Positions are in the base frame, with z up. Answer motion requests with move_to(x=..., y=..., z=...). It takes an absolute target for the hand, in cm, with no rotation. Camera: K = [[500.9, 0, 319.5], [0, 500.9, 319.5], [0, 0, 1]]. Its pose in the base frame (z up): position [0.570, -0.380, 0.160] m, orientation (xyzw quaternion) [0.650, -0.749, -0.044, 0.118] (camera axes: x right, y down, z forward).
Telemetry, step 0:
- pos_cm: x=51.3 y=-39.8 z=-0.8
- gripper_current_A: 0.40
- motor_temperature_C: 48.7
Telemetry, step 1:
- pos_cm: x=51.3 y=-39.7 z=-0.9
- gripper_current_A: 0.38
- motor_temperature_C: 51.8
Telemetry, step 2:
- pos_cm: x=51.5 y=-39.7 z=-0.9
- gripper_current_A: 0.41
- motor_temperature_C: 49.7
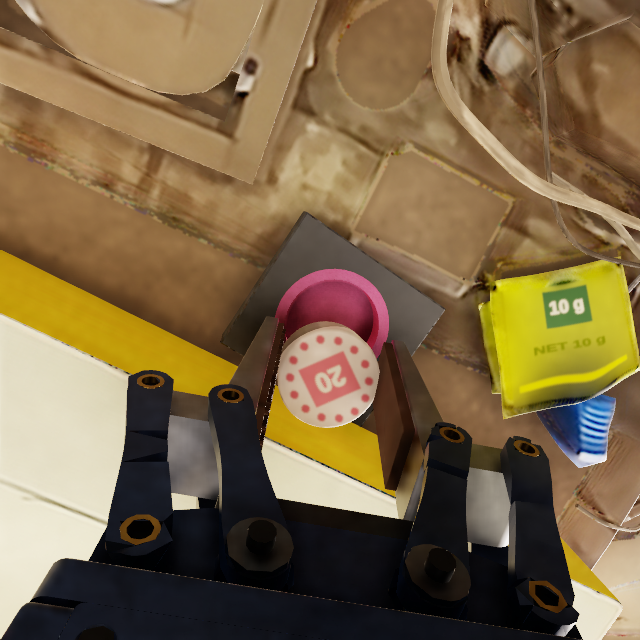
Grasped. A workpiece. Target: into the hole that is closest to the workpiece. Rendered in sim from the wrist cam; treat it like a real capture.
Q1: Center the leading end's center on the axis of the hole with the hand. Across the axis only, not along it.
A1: move_to(x=52.8, y=-40.3, z=-0.9)
